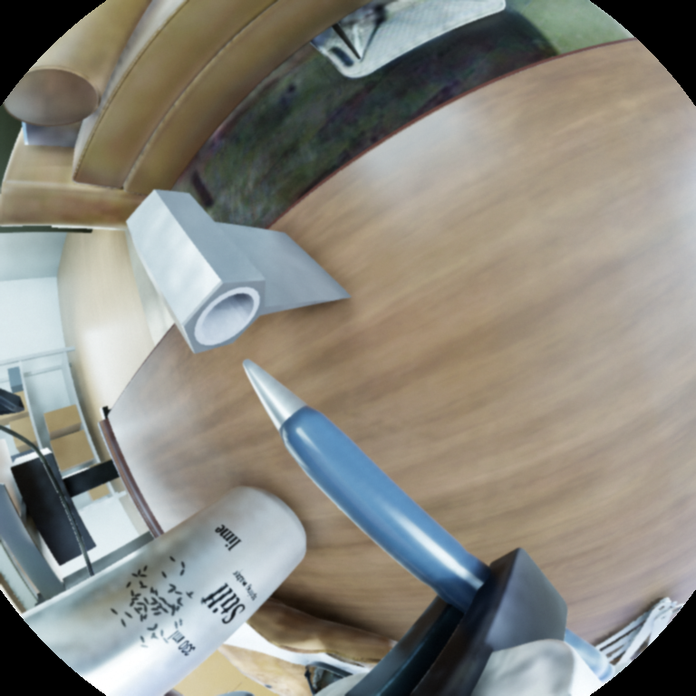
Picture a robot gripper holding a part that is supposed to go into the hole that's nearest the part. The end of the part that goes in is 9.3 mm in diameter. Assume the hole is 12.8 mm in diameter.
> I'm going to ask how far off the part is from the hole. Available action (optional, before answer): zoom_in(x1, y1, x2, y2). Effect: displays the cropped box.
zoom_in(100, 260, 330, 490)
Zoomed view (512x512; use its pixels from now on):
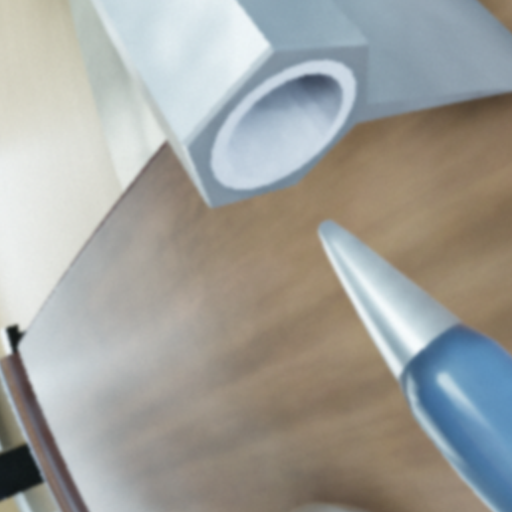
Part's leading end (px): [322, 222]
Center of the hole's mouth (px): [285, 128]
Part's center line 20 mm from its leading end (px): [473, 399]
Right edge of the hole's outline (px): [341, 85]
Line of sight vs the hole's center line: 59 degrees
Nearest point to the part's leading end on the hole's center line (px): [343, 202]
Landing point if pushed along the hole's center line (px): [266, 148]

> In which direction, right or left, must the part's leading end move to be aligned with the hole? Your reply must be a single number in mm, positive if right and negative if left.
+3

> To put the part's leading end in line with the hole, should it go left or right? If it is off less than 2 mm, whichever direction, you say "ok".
Right

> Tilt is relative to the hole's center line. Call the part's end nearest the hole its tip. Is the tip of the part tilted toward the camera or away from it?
away

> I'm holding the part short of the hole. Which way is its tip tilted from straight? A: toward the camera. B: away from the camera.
B

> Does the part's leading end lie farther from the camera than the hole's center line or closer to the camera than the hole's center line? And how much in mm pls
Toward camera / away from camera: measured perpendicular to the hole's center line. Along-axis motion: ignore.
Farther, 1 mm
